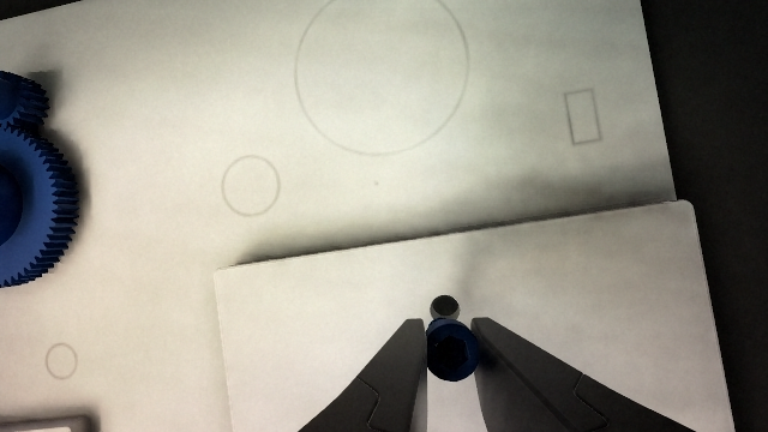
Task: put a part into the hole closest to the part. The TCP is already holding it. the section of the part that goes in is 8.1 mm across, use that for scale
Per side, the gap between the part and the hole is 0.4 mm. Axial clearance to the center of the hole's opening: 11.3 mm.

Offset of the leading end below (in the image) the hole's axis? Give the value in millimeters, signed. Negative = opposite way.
4.2
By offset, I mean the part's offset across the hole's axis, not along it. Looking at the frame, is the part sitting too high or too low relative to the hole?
Too low
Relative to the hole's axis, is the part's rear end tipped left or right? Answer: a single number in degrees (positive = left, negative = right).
-5.6
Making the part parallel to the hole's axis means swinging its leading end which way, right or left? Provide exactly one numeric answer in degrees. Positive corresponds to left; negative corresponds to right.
-5.6
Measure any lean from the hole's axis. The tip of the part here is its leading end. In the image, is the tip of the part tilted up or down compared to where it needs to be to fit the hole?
down
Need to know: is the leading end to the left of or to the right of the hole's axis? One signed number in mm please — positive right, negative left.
-1.0
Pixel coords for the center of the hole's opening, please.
[445, 309]
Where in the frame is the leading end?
[441, 331]
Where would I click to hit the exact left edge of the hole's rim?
[430, 309]
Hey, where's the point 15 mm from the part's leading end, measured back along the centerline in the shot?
[446, 341]
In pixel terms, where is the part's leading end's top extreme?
[441, 317]
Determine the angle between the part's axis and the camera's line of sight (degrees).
10.0 deg
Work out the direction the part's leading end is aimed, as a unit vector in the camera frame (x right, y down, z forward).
[0.05, 0.10, 0.99]
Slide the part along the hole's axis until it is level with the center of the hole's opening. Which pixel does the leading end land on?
[441, 323]
